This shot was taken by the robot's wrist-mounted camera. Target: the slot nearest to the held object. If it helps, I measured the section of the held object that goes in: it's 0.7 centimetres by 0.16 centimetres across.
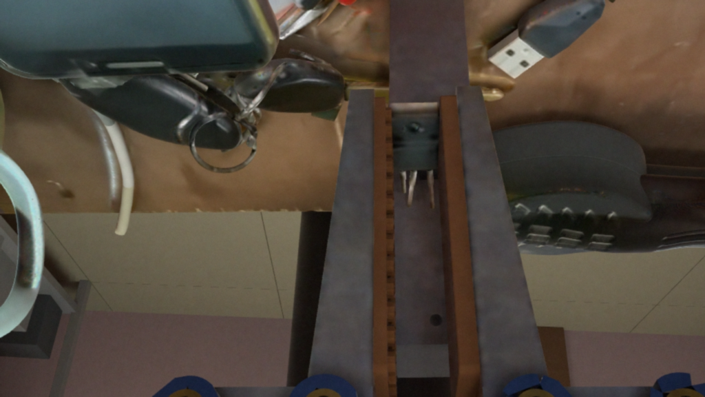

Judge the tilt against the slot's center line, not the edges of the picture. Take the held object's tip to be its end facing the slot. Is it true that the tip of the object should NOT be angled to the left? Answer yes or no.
yes
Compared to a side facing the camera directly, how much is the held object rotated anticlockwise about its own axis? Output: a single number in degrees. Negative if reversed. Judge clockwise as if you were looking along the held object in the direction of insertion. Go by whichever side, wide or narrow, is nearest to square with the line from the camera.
-6.5
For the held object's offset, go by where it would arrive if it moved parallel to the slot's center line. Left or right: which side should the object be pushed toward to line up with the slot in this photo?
right
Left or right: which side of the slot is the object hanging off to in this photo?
left
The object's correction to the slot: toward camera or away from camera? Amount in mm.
Away from camera, 9.2 mm.
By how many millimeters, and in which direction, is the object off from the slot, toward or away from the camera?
9.2 mm toward the camera
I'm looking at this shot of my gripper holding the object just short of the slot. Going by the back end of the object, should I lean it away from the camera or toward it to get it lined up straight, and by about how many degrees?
Toward the camera, 4.2°
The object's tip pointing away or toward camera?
toward
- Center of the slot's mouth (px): (432, 174)
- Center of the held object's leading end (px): (421, 207)
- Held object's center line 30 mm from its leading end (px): (409, 116)
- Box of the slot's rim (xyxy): [414, 169, 449, 180]
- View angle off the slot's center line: 33.2°
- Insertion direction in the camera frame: [0.17, 0.51, 0.84]
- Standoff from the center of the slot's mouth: 1.8 mm
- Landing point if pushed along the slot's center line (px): (421, 211)
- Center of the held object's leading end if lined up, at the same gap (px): (431, 170)
